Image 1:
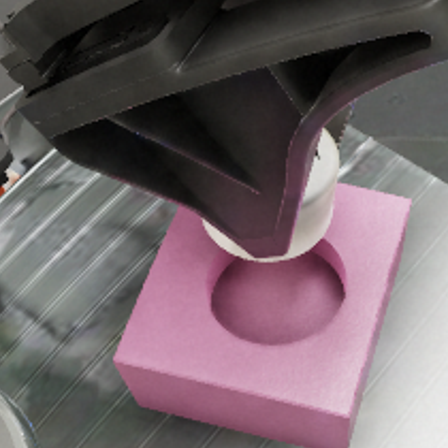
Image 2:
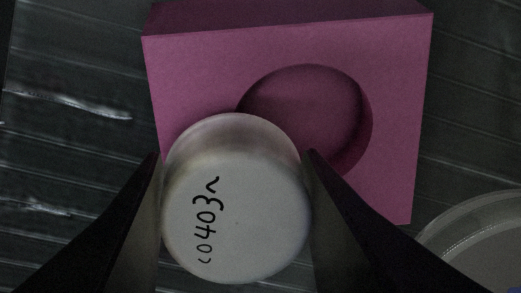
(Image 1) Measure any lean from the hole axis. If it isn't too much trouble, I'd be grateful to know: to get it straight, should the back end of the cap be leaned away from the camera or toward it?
Away
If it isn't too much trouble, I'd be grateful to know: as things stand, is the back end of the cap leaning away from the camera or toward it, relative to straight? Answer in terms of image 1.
Toward
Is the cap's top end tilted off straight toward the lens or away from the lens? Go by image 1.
Toward the lens, 2 degrees.
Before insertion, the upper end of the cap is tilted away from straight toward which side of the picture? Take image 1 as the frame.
Right
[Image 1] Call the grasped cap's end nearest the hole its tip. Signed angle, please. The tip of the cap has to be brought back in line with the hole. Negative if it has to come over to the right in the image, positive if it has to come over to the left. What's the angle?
-6°
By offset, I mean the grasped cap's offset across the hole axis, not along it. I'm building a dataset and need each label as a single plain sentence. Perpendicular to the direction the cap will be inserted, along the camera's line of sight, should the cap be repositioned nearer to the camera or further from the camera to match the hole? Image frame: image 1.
It should be repositioned nearer to the camera.
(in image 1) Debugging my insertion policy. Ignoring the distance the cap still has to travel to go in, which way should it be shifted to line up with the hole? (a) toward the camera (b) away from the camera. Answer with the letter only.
a
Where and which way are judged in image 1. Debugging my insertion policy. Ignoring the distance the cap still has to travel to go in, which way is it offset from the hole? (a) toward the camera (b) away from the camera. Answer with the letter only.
b
